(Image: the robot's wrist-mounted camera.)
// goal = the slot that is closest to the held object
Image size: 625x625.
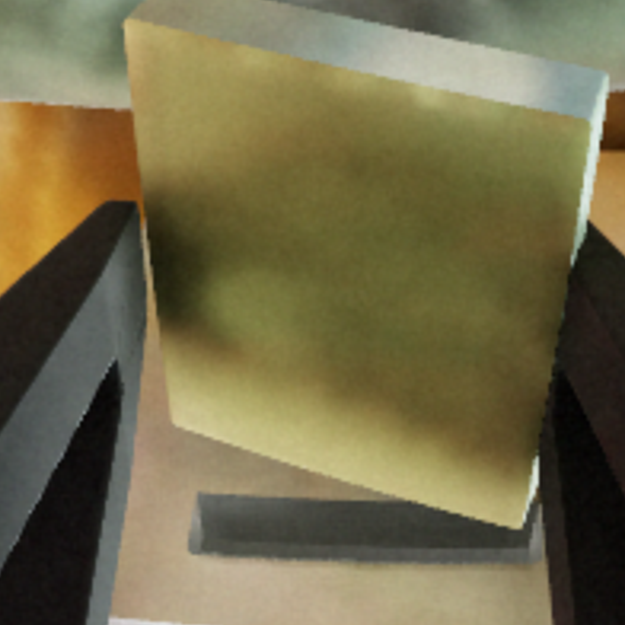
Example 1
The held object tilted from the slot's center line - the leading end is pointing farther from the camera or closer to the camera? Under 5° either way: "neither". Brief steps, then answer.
If it were straight, the held object would be seen about 36° from end-on
It's seen about 38° from end-on
Its rear end leans 38 - 36 = 2° farther from the camera, so its leading end points closer to the camera
Answer: neither
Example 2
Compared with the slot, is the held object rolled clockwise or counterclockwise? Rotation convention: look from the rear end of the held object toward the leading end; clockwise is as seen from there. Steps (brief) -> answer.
Across its leading end, its midline runs from (185, 403) to (530, 506)
Matched to the slot, that would run from (168, 446) to (536, 459)
So it's rolled about 19° clockwise
Answer: Clockwise
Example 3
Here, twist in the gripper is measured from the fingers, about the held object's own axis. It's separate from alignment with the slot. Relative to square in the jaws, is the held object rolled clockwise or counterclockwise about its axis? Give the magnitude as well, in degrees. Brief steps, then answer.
Across its leading end, its midline runs from (185, 403) to (530, 506)
Square in the fingers, that would run from (167, 450) to (536, 454)
So it's rolled about 21° clockwise
Answer: Clockwise, 21°
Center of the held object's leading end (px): (351, 457)
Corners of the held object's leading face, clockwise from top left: (201, 379), (540, 478), (519, 535), (169, 428)
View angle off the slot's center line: 33°
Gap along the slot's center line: 15.7 mm
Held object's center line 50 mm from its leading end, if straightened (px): (355, 65)
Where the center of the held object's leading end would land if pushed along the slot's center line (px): (350, 537)
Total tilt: 2°
